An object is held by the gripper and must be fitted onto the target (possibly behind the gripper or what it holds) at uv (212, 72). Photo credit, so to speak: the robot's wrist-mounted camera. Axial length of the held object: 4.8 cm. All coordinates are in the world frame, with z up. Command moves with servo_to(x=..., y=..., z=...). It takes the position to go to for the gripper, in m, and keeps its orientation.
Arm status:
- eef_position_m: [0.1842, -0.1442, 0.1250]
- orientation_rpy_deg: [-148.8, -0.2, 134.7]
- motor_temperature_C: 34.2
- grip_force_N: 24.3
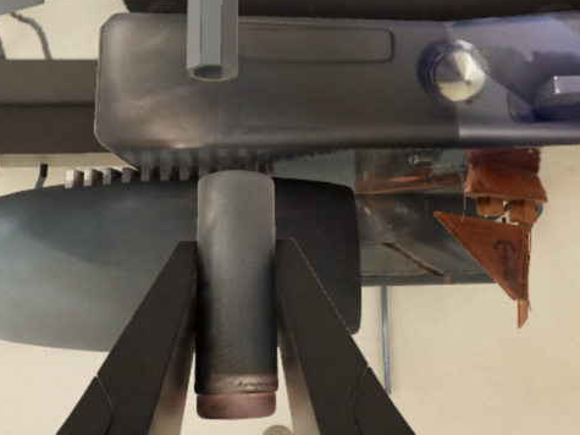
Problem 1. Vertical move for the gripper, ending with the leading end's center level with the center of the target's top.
servo_to(x=0.1842, y=-0.1442, z=0.0976)
